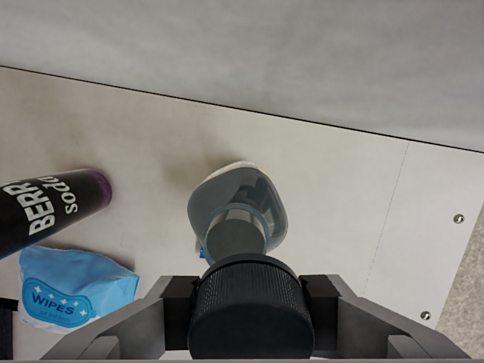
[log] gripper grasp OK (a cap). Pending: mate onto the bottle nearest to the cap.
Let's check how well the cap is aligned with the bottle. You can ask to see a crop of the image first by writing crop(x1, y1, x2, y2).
crop(140, 123, 380, 363)
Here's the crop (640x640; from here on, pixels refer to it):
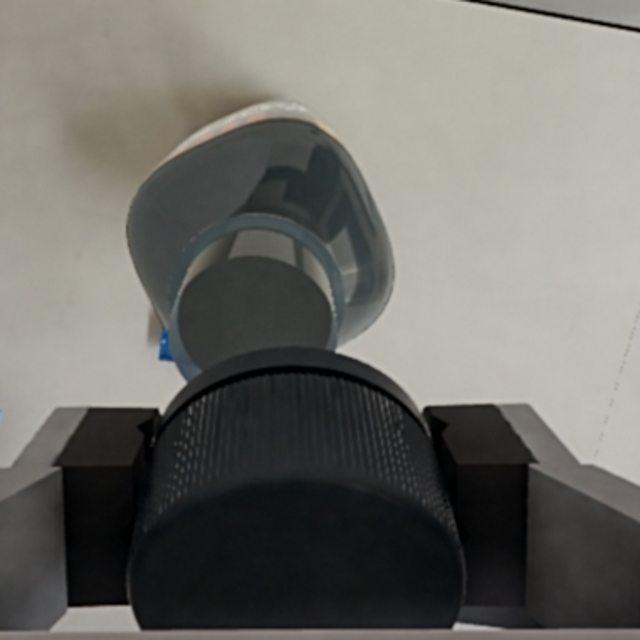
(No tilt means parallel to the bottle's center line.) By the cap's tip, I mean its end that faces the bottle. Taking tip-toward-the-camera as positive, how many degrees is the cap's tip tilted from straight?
10 degrees
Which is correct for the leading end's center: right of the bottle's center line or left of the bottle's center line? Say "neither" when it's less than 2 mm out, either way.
right
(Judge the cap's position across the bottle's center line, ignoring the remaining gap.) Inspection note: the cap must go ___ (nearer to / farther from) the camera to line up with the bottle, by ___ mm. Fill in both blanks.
Nearer to, 2 mm
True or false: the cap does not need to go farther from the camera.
True
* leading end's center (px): [291, 460]
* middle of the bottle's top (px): [252, 336]
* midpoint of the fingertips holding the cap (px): [291, 445]
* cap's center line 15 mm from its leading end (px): [295, 568]
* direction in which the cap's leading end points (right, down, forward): [0.00, -0.35, 0.94]
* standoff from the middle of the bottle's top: 31 mm
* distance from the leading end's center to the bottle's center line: 7 mm
